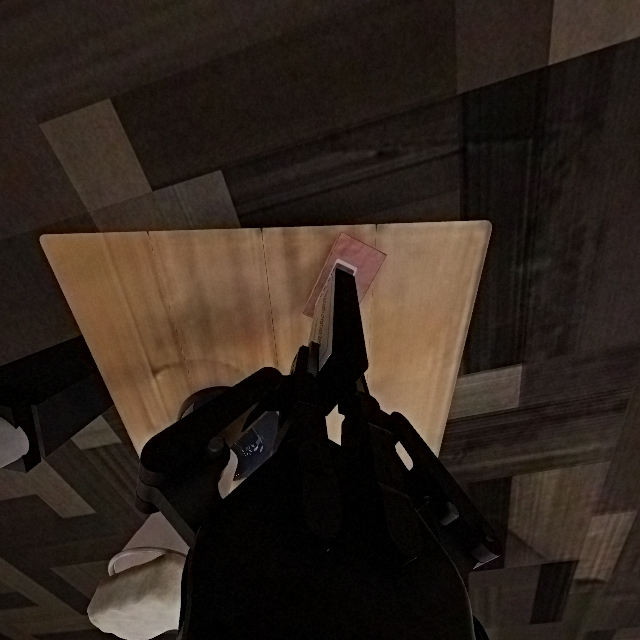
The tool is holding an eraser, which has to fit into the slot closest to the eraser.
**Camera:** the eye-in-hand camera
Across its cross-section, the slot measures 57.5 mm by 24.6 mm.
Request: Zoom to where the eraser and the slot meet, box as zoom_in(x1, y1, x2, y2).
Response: zoom_in(280, 220, 470, 410)
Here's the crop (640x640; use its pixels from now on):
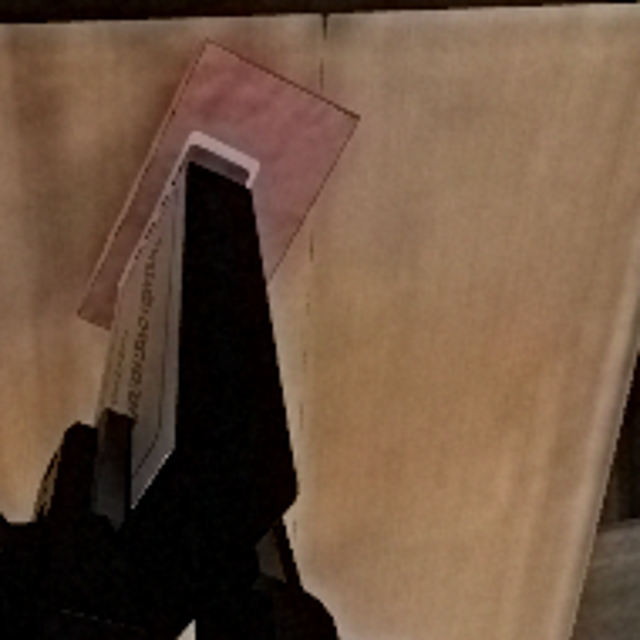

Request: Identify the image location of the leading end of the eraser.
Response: (181, 244)

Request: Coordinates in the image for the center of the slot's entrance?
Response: (186, 228)

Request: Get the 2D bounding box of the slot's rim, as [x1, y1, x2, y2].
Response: [124, 142, 252, 307]

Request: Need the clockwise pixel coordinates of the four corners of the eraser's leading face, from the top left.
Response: (187, 157), (252, 188), (175, 320), (117, 294)

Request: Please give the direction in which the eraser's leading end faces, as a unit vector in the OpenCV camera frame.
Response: [0.08, -0.55, 0.83]

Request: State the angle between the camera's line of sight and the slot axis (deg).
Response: 12°

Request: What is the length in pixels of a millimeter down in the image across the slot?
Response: 2.6

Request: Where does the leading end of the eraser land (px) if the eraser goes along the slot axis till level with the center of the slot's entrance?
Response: (177, 228)

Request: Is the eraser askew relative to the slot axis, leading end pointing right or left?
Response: Right

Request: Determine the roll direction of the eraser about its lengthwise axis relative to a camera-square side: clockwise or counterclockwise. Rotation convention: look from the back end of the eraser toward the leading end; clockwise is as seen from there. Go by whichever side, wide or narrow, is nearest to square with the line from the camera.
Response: Clockwise

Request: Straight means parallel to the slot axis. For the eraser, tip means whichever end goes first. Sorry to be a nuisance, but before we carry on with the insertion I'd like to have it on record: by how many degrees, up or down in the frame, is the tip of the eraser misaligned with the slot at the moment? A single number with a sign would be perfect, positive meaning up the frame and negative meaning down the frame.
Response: +13°

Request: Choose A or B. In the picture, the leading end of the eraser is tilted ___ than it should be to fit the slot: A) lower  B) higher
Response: B

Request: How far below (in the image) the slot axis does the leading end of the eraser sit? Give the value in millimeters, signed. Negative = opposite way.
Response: 0
